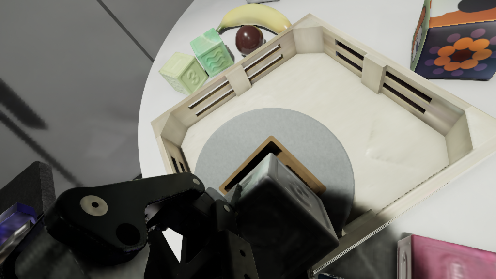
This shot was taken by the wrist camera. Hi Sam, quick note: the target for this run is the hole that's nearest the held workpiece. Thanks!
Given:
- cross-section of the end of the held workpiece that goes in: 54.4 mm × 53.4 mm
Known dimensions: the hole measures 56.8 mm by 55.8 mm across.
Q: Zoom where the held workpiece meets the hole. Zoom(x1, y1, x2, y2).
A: zoom(180, 79, 380, 279)
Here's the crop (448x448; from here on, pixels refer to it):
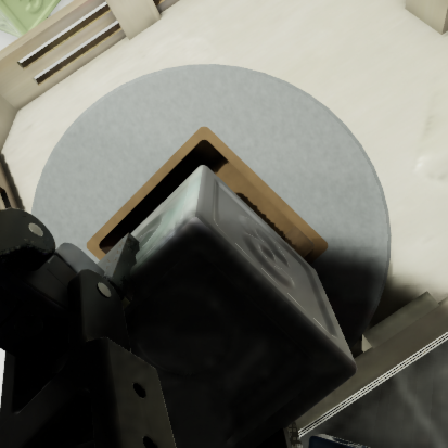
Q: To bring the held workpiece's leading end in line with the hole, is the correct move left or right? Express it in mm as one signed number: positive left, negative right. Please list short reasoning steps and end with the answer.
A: Leading end at (203, 269), hole at (204, 245)
Gap along the axis ≈ 10.2 mm
Pushed straight in, it lands at (203, 258)
Its miss has a component of 1.0 px left
Scale that way ≈ 2.76 px/mm
Offset = 1.0 / 2.76 = 0.4 mm
Answer: -0.4
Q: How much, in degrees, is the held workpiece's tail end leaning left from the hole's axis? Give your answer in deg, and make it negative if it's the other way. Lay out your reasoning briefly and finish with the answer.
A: Leading end at (203, 269)
50 mm back along its center line: (197, 355)
If it were straight, that would be at (205, 348)
The difference has a component of 8.2 px left
At about 4.07 px/mm, that's 8.2 / 4.07 = 2.0 mm
Its tail end leans asin(2.0 / 50) = 2° that way, so its leading end points right
Answer: 2
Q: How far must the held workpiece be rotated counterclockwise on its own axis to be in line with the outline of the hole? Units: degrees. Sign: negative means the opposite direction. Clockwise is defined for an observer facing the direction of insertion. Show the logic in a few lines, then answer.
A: Across its leading end, its midline runs from (148, 216) to (259, 321)
Matched to the hole, that would run from (148, 215) to (258, 322)
So it's rolled about 0°
Answer: 0
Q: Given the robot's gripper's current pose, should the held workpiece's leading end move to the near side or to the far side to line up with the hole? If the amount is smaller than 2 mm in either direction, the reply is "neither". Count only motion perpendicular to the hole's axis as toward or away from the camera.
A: Near side
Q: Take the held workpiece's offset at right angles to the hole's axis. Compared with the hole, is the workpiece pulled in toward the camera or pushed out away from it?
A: Pushed out
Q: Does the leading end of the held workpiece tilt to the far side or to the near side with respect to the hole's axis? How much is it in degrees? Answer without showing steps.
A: 2° to the near side
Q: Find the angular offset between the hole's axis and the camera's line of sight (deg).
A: 20
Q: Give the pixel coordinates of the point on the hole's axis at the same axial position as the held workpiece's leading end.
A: (204, 255)
